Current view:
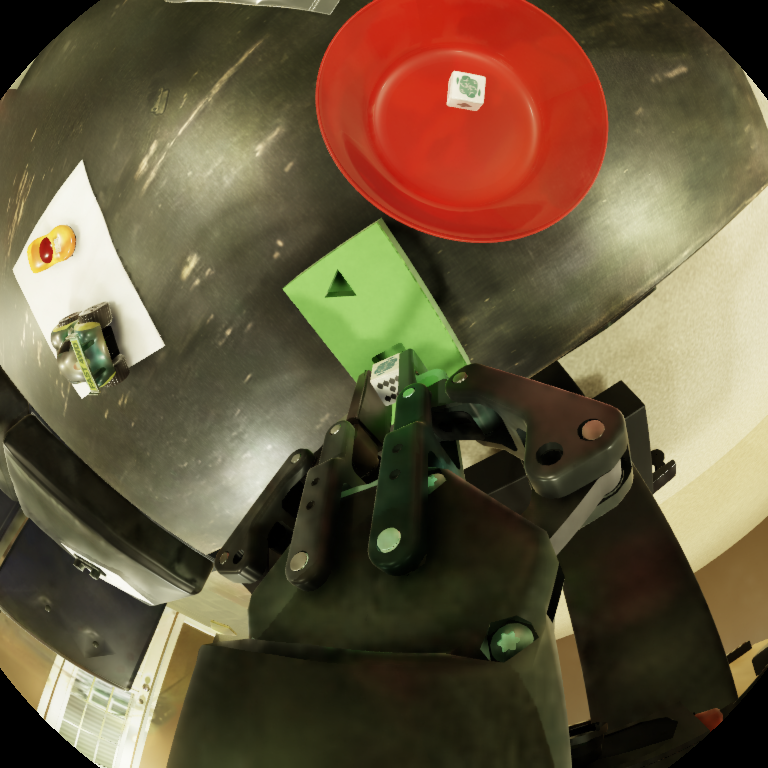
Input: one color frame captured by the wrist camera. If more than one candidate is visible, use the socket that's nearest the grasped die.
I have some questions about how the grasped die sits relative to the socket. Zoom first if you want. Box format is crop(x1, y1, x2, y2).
crop(350, 310, 450, 410)
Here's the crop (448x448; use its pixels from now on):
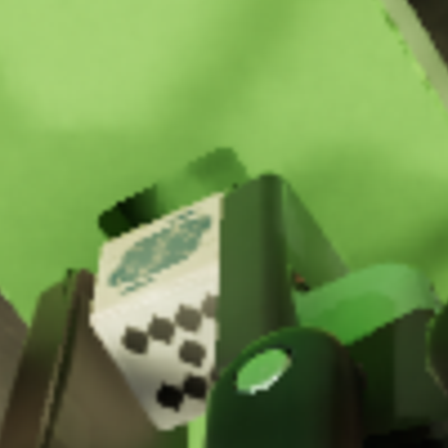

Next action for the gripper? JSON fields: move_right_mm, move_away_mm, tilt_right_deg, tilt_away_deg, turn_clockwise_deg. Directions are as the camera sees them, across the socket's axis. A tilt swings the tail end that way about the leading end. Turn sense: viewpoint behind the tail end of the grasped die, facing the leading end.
{"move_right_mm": 0.3, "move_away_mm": 2.7, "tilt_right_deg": 0, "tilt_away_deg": -1, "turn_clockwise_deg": -6}

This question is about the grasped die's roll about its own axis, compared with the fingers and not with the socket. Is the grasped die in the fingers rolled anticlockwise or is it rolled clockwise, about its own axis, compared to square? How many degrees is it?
Clockwise, 5°

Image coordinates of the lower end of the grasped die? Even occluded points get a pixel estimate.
(196, 271)

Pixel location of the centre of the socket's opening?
(201, 241)

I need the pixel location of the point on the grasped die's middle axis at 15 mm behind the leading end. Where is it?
(193, 347)

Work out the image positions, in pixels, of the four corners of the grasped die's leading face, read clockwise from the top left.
(97, 242), (230, 183), (294, 299), (165, 352)

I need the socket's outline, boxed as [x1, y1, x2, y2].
[90, 142, 309, 333]

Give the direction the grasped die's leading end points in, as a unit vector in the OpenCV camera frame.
[0.05, -0.54, 0.84]

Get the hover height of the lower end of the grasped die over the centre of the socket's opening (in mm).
11 mm

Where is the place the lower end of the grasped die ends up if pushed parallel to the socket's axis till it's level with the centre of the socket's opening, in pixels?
(199, 221)
